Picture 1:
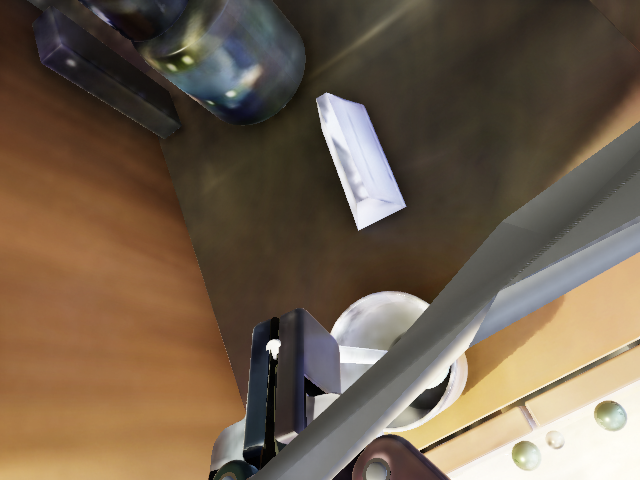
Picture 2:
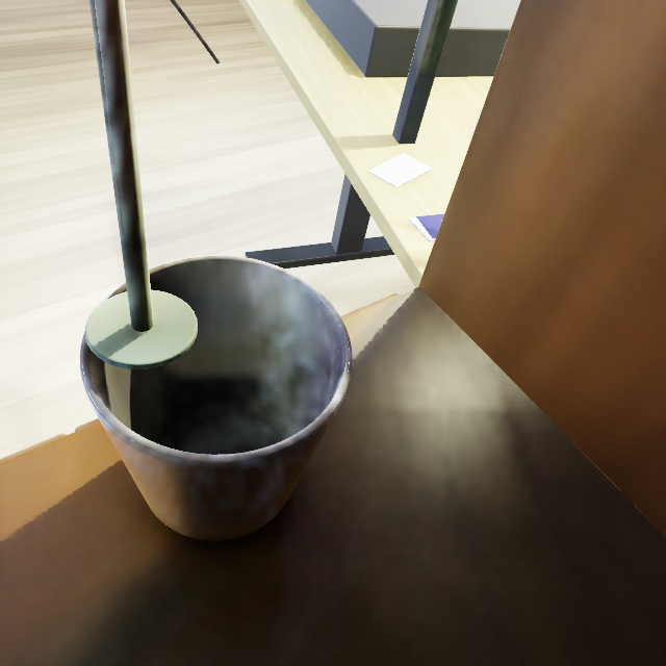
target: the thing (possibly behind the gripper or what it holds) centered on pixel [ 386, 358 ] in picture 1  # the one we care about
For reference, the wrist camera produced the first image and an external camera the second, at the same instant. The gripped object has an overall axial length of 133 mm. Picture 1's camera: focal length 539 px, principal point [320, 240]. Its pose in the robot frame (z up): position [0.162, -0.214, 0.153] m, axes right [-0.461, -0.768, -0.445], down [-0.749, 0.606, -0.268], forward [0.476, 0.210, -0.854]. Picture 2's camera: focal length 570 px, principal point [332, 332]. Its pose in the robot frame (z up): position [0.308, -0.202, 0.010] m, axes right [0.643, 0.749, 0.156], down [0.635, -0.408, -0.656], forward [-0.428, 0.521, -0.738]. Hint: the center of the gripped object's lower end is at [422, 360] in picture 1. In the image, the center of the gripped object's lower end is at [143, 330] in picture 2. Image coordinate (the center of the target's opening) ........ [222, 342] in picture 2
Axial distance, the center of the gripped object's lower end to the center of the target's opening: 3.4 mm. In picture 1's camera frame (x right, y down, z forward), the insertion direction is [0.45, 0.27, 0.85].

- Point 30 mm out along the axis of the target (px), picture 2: [224, 252]
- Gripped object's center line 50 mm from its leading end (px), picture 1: [386, 357]
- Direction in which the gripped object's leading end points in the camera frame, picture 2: [-0.15, 0.70, 0.70]
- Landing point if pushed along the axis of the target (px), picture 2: [144, 339]
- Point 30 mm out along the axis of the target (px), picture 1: [363, 353]
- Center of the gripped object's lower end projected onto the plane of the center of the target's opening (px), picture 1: [424, 360]
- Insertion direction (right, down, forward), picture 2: [-0.16, 0.66, 0.74]

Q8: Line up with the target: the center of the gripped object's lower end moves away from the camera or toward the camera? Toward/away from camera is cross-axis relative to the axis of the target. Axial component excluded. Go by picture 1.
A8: Away

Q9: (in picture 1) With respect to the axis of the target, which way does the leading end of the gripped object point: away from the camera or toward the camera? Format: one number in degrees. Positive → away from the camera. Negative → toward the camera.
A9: 1
